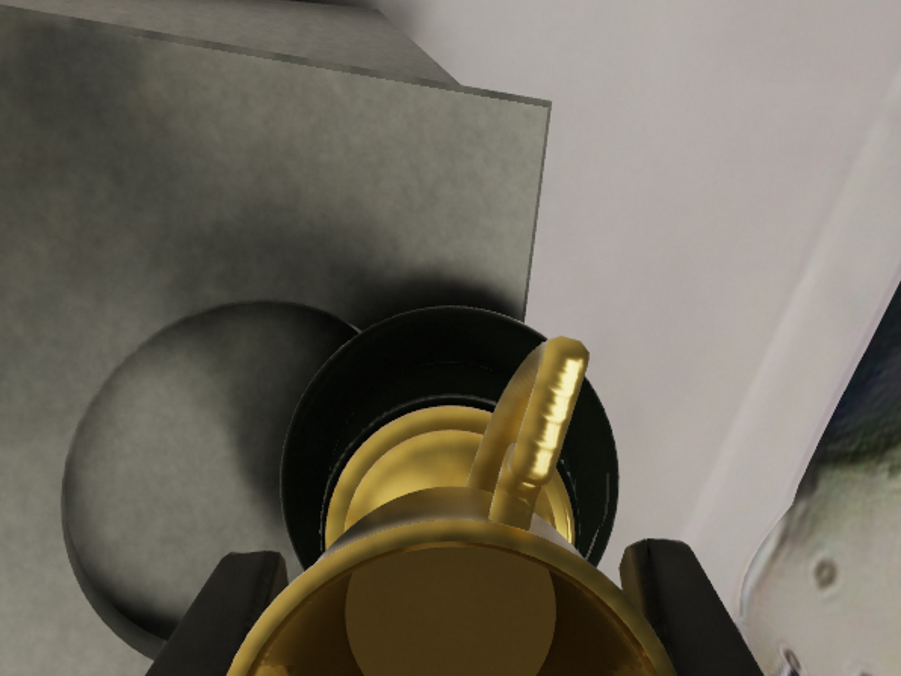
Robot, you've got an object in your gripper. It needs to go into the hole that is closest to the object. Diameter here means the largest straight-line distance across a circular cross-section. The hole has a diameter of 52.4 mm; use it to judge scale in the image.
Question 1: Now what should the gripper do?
Tilt the object's back end 15 degrees to the right, pivoting on its leading end. Move the object 26.8 mm to the left. Then slide it straight in.
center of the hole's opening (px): (255, 486)
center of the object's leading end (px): (450, 477)
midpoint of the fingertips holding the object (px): (455, 589)
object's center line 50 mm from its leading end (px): (450, 577)
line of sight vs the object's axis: 11 degrees
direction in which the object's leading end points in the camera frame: [-0.02, 0.12, 0.99]
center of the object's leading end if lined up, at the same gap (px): (260, 497)
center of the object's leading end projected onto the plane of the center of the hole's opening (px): (437, 467)
